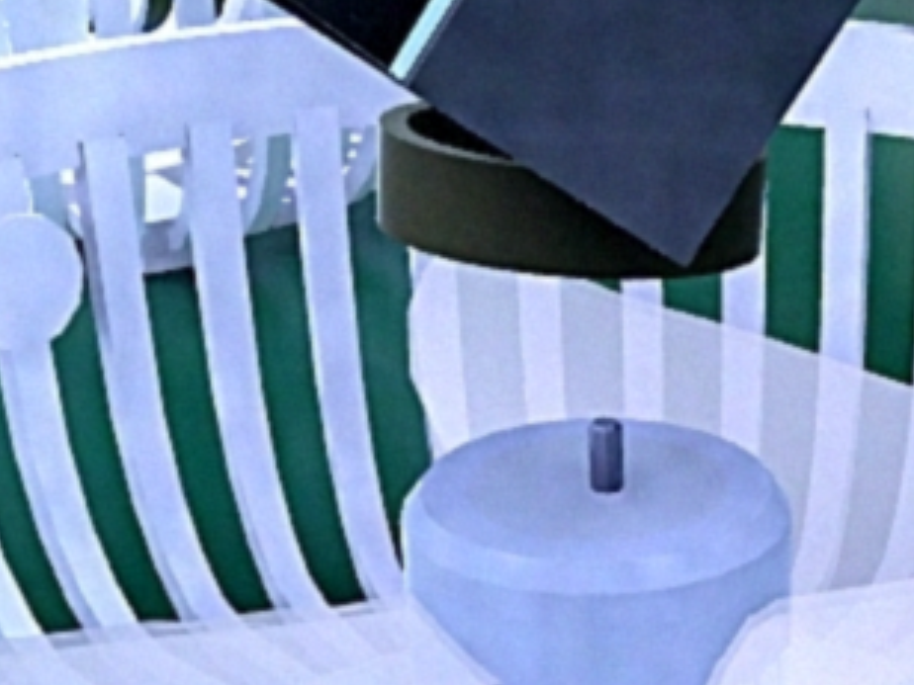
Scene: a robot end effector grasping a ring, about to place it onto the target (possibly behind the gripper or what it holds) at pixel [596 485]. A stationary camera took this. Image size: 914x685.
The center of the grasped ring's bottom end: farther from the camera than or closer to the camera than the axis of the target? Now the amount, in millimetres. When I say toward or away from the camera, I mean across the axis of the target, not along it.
2.0 mm farther

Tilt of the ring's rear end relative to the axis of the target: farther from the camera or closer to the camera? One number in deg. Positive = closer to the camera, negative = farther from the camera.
-6

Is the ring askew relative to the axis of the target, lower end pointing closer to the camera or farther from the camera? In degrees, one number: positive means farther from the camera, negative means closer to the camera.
-6

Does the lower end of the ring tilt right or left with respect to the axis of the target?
Left

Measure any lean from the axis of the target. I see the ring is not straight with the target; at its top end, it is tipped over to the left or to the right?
It is tipped to the right.

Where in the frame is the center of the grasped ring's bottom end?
[571, 232]

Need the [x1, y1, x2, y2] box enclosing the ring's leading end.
[377, 190, 760, 280]

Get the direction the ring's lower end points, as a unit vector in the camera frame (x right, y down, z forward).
[-0.11, 0.92, 0.38]

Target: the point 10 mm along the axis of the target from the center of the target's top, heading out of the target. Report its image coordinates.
[592, 365]

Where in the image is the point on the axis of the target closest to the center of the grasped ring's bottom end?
[588, 241]

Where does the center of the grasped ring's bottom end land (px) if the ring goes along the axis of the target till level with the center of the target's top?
[580, 475]
